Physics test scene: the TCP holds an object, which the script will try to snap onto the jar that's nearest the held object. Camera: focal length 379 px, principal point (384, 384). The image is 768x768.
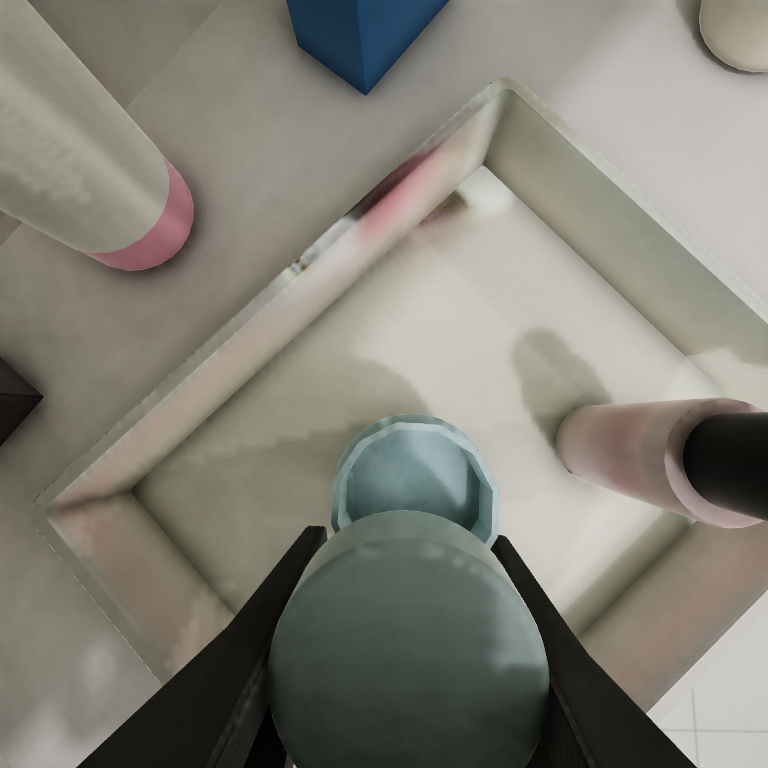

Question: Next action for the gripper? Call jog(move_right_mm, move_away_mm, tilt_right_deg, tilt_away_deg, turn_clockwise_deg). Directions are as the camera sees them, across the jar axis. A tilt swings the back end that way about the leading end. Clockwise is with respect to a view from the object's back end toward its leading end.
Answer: jog(4.2, -18.6, 1, -4, 0)
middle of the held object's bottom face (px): (404, 620)
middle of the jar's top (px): (414, 507)
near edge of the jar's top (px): (406, 422)
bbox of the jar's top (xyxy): [331, 422, 499, 595]
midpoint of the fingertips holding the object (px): (404, 544)
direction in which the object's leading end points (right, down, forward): [0.04, 0.02, 1.00]
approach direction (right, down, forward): [0.03, 0.09, 1.00]
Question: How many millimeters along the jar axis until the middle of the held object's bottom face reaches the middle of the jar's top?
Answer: Hard to tell when looking along the axis: about 3 to 14 mm. A look from the side would help.
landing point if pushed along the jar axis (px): (403, 600)
